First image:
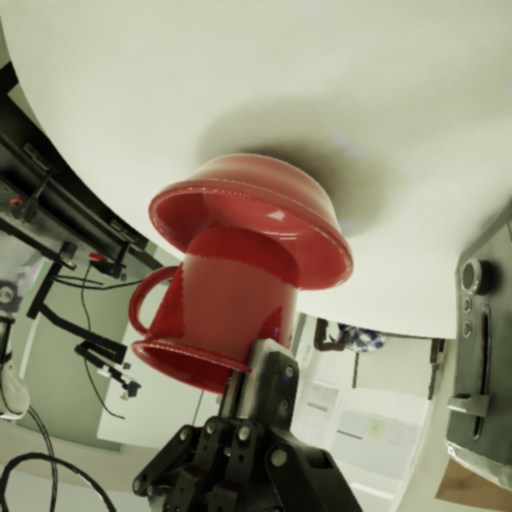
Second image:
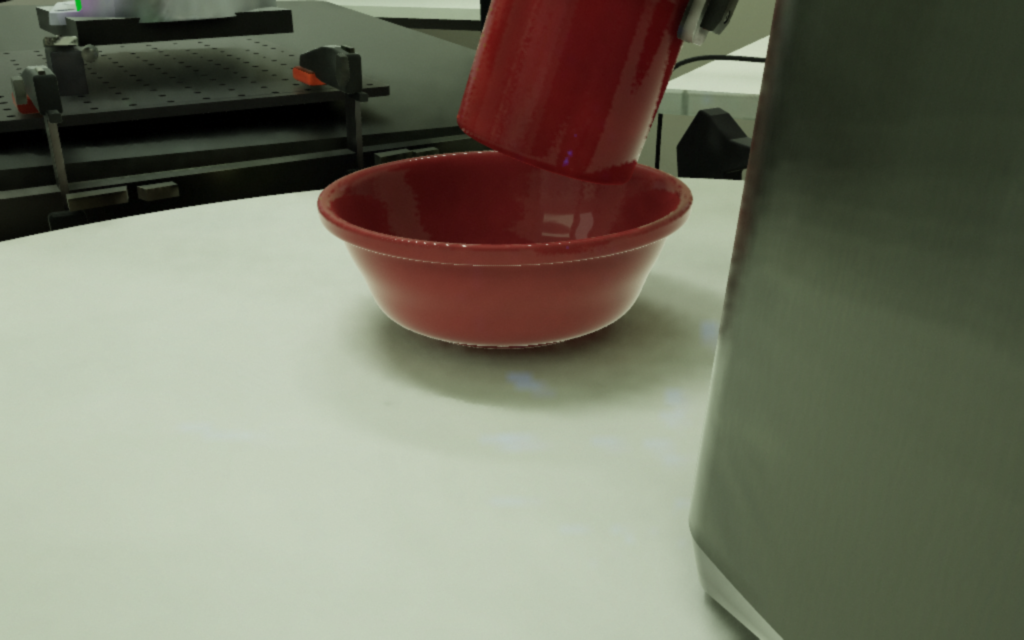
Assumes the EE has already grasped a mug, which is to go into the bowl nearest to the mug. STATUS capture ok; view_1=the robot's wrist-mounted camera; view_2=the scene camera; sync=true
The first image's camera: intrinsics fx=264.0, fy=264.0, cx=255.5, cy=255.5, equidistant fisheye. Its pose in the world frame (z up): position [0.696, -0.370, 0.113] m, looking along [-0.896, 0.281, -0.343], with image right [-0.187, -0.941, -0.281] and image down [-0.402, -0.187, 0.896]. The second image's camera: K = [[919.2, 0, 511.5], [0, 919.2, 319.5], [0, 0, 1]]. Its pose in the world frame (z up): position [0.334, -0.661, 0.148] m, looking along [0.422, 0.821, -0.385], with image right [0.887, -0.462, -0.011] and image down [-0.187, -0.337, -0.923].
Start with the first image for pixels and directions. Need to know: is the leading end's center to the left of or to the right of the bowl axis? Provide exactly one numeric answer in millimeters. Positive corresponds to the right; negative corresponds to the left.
1
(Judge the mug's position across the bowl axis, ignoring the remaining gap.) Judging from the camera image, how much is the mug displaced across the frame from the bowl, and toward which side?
1 mm toward the right
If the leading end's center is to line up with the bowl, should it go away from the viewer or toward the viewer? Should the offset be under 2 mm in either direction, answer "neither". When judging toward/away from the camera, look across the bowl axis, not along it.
away
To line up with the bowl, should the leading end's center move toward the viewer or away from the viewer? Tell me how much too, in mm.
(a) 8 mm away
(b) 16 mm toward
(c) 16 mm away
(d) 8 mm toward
c
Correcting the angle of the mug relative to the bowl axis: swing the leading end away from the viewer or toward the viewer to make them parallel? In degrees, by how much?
toward, 19°
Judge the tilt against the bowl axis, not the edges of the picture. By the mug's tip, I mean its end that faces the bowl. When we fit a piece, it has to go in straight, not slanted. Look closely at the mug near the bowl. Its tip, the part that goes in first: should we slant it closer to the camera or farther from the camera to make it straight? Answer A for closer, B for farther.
A
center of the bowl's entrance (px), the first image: (246, 254)
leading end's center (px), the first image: (243, 266)
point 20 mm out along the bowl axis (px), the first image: (238, 277)
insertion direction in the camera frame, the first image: [0.28, -0.90, 0.34]
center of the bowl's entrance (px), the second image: (504, 189)
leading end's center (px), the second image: (541, 153)
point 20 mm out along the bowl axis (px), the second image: (504, 144)
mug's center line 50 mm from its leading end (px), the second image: (580, 41)
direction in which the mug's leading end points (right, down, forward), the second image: [-0.32, 0.89, 0.33]
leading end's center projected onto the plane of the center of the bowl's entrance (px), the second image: (541, 188)
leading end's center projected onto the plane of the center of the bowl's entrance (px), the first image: (249, 247)
